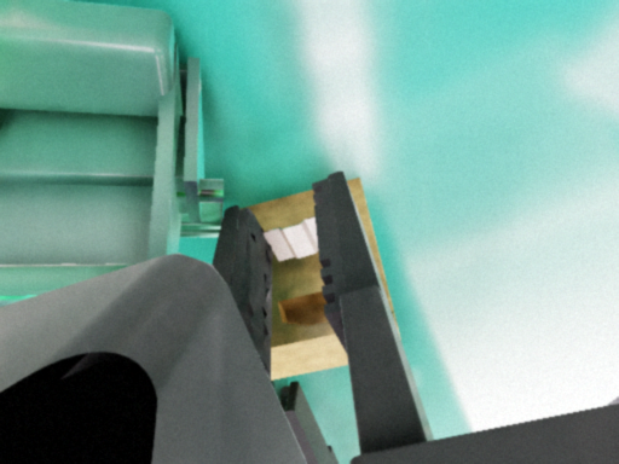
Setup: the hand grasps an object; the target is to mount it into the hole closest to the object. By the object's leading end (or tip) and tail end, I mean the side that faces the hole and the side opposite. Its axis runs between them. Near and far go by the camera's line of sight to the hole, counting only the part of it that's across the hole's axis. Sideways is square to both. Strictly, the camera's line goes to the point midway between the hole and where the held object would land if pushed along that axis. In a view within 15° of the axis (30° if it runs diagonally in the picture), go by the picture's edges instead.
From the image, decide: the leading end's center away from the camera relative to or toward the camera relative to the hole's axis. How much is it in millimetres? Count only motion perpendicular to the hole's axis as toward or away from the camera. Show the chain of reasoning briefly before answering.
Leading end at [309, 250], hole at [321, 306]
Gap along the axis ≈ 12.5 mm
Pushed straight in, it lands at [321, 275]
Its miss has a component of 28.4 px away from the camera
Scale that way ≈ 3.3 px/mm
Offset = 28.4 / 3.3 = 8.6 mm
Final answer: away, 8.6 mm
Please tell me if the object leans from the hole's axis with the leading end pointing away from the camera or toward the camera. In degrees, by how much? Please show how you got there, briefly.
If it were straight, the object would be seen about 35° from end-on
It's seen about 49° from end-on
Its tail end leans 49 - 35 = 14° away from the camera, so its leading end points toward the camera
Final answer: toward, 14°
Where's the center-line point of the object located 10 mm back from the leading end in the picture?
[294, 222]
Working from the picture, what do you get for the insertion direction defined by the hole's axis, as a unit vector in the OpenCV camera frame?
[0.25, 0.56, 0.79]
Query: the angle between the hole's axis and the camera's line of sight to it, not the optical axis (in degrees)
28°
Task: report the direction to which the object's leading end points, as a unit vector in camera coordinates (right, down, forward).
[0.34, 0.70, 0.63]
